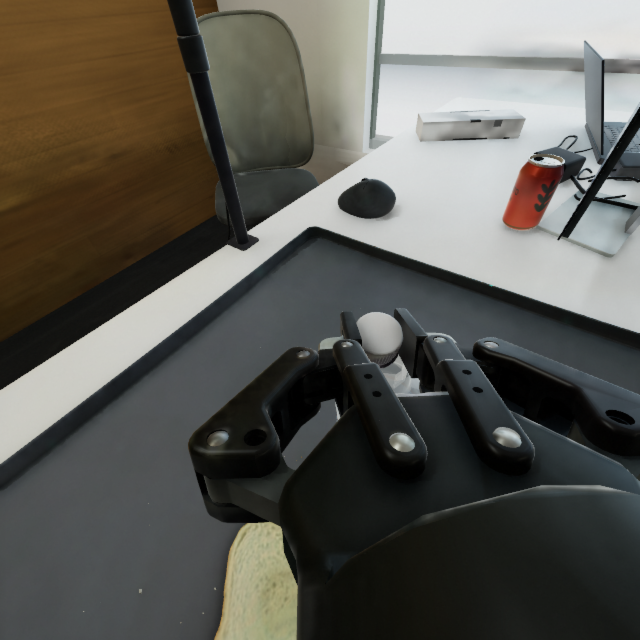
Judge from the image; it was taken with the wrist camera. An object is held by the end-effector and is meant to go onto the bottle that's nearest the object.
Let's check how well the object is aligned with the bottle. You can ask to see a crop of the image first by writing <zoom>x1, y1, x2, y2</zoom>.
<zoom>290, 290, 420, 420</zoom>
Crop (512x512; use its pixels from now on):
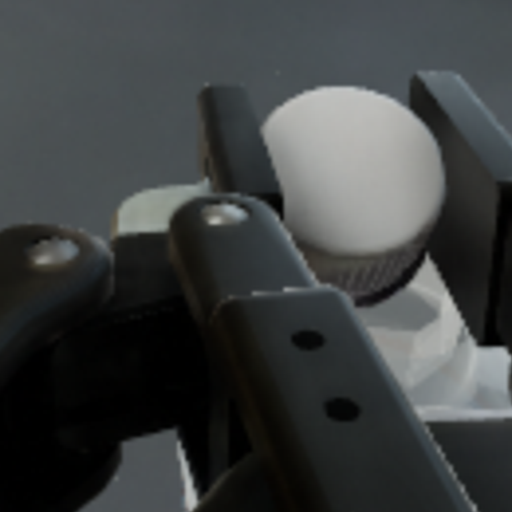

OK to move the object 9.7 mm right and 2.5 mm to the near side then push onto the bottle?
Not yet. Tilt the object's upper end 5.6° left and 11.4° to the far side, pivoting on its bottom. Then make that move, and slide it straight on.

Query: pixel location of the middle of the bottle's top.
(392, 277)

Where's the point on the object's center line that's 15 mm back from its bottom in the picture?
(347, 171)

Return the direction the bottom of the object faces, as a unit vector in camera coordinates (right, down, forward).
[0.01, 0.51, 0.86]

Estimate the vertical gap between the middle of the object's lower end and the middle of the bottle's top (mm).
7.1 mm

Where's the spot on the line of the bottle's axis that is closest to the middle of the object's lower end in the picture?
(398, 247)

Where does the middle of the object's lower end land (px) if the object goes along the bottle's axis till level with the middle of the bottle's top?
(327, 251)

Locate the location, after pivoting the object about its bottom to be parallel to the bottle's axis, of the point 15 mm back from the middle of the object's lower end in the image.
(340, 151)
